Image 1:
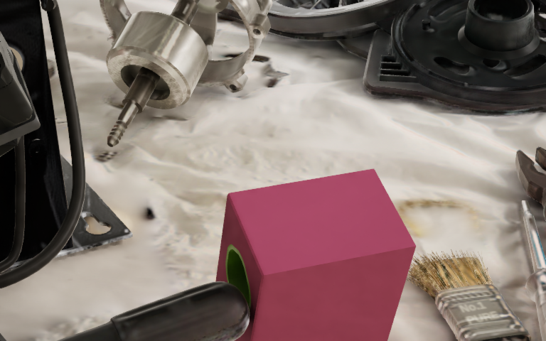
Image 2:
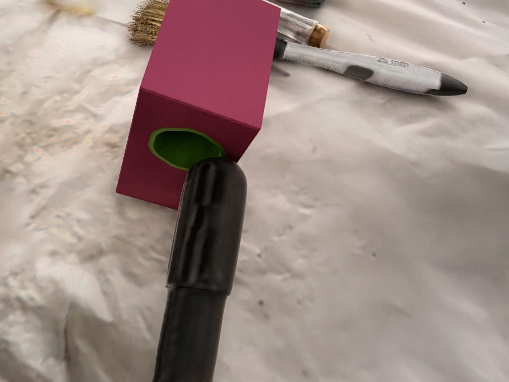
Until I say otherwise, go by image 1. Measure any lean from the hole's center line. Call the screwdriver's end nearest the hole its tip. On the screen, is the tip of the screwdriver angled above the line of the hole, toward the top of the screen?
Yes
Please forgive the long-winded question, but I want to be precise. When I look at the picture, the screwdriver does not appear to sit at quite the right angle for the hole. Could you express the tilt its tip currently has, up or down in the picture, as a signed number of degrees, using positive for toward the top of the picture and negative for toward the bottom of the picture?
+9°
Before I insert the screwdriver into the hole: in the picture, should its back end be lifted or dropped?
Lifted
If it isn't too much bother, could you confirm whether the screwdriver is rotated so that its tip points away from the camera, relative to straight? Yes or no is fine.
No
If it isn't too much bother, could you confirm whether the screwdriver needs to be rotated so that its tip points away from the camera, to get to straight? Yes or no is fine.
Yes
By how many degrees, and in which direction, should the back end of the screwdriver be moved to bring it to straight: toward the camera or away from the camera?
4°, toward the camera
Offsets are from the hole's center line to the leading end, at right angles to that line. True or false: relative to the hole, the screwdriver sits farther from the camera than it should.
False
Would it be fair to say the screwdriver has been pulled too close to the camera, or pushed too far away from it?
pulled
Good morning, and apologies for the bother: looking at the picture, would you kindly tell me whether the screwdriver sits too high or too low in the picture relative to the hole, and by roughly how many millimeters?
Too low, by 7.1 mm
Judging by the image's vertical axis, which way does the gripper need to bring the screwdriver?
Up
